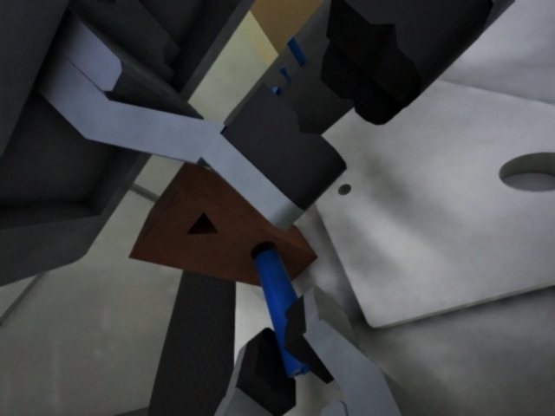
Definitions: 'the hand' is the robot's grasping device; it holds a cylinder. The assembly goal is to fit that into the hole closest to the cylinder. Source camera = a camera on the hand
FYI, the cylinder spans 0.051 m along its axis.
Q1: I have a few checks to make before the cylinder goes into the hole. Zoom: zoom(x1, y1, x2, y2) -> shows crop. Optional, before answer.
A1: zoom(230, 240, 340, 350)
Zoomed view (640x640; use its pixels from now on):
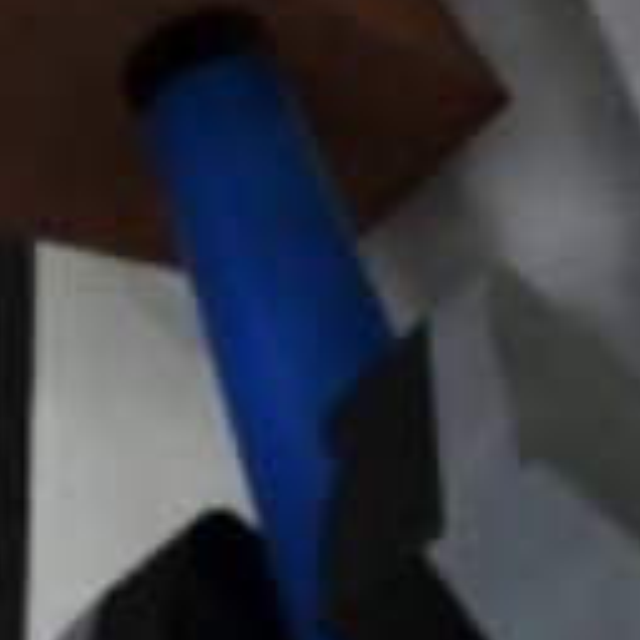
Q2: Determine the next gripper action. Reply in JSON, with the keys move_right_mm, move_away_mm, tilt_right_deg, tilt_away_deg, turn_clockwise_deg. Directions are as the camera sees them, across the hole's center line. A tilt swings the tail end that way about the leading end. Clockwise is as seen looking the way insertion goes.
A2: {"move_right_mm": -0.1, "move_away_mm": -3.9, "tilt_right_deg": 1, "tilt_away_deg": 1, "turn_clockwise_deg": 0}
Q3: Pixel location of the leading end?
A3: [216, 104]
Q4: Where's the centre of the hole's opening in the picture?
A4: [201, 67]
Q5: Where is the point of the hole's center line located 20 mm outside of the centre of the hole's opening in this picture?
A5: [269, 244]
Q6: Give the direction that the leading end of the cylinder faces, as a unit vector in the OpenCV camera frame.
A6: [-0.33, -0.53, 0.78]
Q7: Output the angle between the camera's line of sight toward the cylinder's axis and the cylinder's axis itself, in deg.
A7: 52°
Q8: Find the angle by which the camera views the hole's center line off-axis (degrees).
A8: 51°
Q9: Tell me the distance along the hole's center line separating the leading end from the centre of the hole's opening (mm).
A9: 1.8 mm
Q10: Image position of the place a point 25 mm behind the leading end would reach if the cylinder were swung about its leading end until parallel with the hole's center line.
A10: [307, 342]
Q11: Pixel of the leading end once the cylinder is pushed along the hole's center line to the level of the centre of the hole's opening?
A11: [211, 90]
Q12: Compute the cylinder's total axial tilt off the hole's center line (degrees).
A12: 1°
